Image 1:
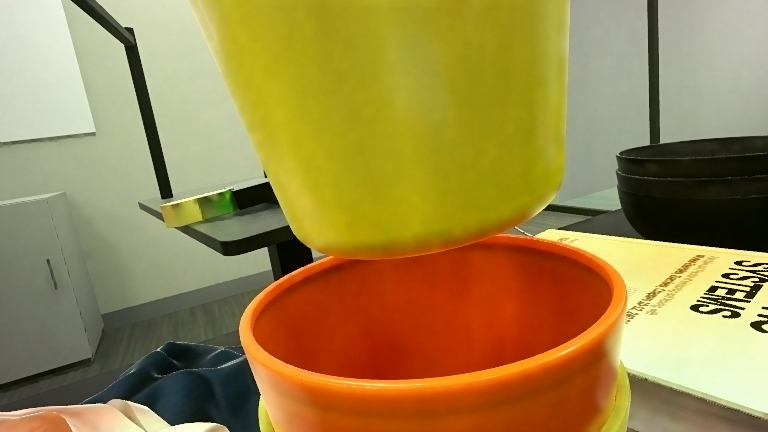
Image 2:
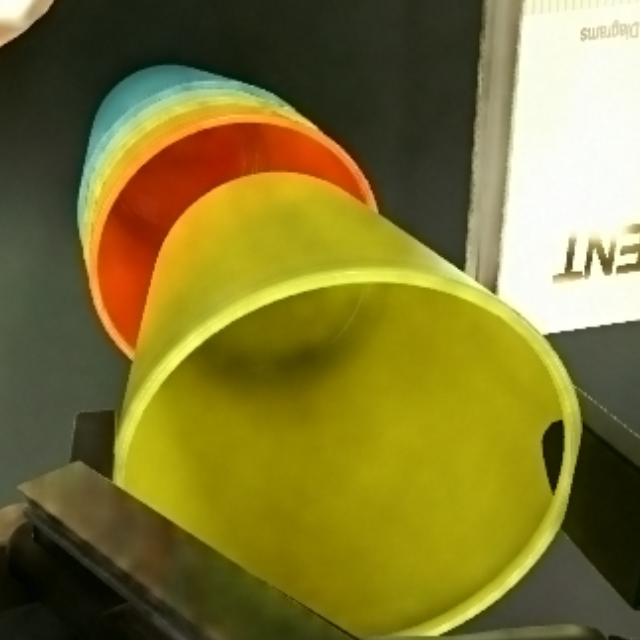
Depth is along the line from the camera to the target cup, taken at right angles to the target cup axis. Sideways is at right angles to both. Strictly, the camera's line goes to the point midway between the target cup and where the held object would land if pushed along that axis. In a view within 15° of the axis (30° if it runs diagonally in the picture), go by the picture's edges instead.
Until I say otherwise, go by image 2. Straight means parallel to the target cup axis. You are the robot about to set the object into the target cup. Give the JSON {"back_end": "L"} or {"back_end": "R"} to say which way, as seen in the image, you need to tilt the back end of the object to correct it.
{"back_end": "R"}
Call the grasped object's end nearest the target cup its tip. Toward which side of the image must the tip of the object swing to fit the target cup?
Left
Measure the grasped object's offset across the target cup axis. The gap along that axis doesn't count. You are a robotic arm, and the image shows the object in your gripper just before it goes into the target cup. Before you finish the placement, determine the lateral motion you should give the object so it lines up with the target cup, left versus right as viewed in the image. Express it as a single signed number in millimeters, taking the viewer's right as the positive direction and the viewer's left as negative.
-4 mm
